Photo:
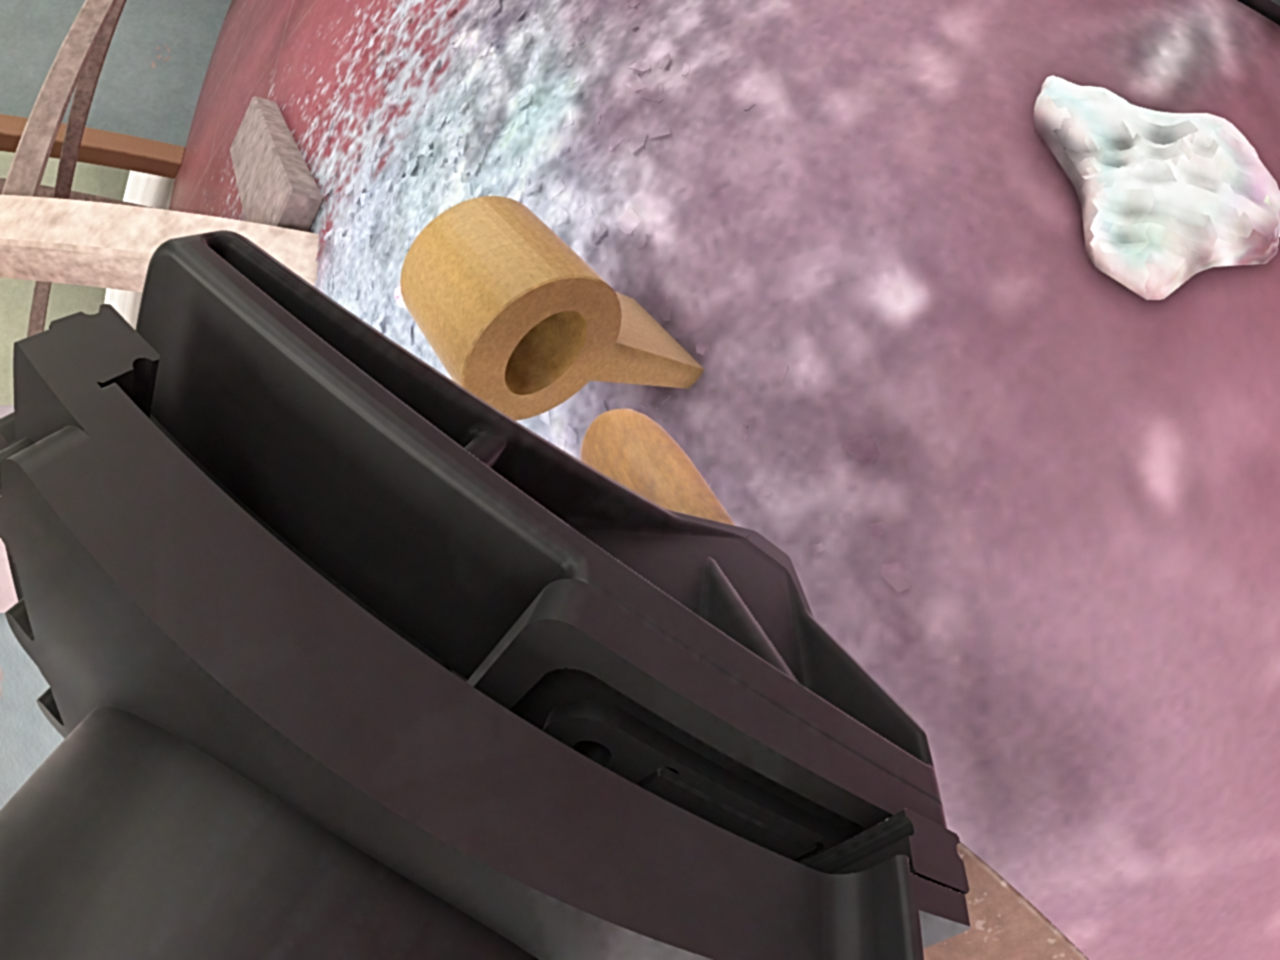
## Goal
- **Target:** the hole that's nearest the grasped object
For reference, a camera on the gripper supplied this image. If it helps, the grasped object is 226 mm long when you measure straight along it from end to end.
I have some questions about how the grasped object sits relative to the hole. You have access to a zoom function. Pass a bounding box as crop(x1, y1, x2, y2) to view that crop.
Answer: crop(450, 210, 790, 550)
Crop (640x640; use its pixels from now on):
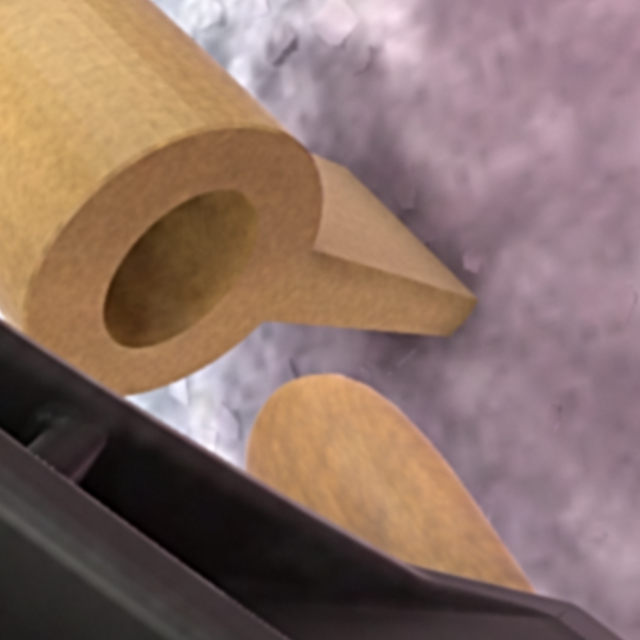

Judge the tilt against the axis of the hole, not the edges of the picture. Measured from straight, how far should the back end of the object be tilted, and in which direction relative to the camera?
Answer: 11°, away from the camera

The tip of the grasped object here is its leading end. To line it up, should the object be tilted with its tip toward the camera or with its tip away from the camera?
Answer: Tilt it 11° with its tip toward the camera.

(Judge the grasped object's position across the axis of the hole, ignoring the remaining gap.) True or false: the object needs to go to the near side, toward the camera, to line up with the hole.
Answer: True

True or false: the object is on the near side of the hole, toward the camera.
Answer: False

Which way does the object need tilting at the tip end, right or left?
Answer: Left
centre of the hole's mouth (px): (182, 271)
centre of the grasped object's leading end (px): (285, 398)
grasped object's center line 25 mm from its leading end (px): (361, 523)
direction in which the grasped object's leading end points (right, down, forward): [-0.44, -0.72, 0.54]
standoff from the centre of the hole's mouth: 27 mm
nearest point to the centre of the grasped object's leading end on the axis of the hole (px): (278, 389)
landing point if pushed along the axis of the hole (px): (190, 282)
